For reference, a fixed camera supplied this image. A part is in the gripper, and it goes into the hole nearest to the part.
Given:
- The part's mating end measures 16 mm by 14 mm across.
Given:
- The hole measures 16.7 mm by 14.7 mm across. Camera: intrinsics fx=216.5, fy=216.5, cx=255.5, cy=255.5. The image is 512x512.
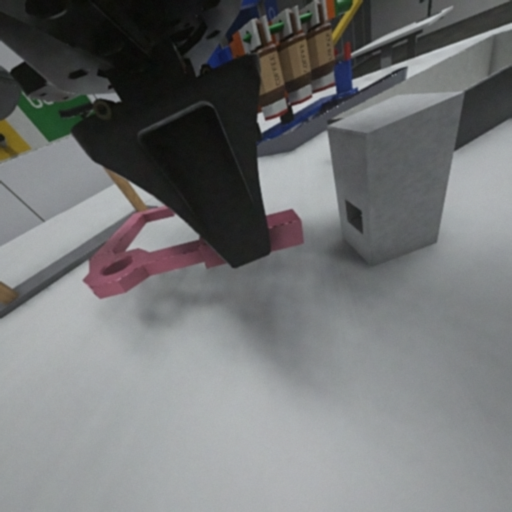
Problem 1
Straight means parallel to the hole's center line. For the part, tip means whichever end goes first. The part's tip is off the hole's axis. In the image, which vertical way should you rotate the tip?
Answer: Up

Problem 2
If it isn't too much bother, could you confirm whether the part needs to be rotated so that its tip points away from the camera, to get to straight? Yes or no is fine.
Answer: No

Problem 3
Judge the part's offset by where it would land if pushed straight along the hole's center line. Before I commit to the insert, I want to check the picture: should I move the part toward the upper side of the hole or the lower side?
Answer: Move it toward the lower side in the picture.

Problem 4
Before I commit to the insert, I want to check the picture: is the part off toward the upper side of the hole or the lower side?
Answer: It's off toward the upper side in the picture.

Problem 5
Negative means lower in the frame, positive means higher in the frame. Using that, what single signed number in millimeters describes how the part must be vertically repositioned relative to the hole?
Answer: -6.6 mm

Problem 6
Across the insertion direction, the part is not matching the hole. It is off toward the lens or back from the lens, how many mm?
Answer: Toward the lens, 3.7 mm.
